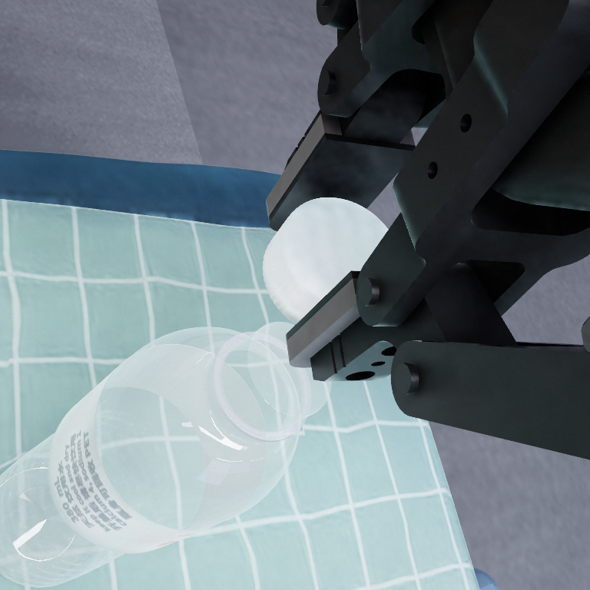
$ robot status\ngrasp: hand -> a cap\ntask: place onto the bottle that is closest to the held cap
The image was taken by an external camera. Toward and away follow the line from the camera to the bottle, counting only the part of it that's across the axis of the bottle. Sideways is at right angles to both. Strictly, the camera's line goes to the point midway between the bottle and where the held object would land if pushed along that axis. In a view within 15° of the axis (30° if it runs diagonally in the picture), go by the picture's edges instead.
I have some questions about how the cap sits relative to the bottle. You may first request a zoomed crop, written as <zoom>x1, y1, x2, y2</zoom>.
<zoom>100, 160, 450, 510</zoom>
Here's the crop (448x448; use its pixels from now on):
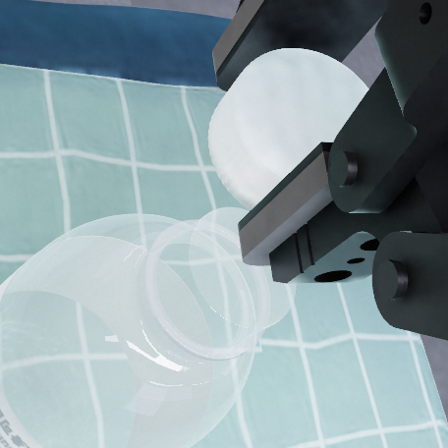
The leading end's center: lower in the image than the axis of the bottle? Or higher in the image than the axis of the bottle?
higher
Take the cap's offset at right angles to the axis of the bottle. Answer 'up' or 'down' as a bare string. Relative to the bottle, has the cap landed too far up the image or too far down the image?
up
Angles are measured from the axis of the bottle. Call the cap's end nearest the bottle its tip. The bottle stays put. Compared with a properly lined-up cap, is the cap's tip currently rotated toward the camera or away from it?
The tip is rotated 11° away from the camera.
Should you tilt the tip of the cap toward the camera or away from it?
toward
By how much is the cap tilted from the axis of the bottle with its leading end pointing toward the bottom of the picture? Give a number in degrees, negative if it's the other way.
7
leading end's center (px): (283, 151)
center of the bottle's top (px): (244, 266)
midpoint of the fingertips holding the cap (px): (286, 144)
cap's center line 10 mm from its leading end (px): (305, 127)
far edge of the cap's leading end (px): (335, 116)
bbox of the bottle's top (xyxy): [189, 206, 296, 328]
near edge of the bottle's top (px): (202, 296)
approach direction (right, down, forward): [-0.56, 0.41, 0.72]
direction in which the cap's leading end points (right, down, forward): [-0.36, 0.43, 0.83]
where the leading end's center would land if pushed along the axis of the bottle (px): (220, 198)
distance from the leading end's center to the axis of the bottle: 14.9 mm
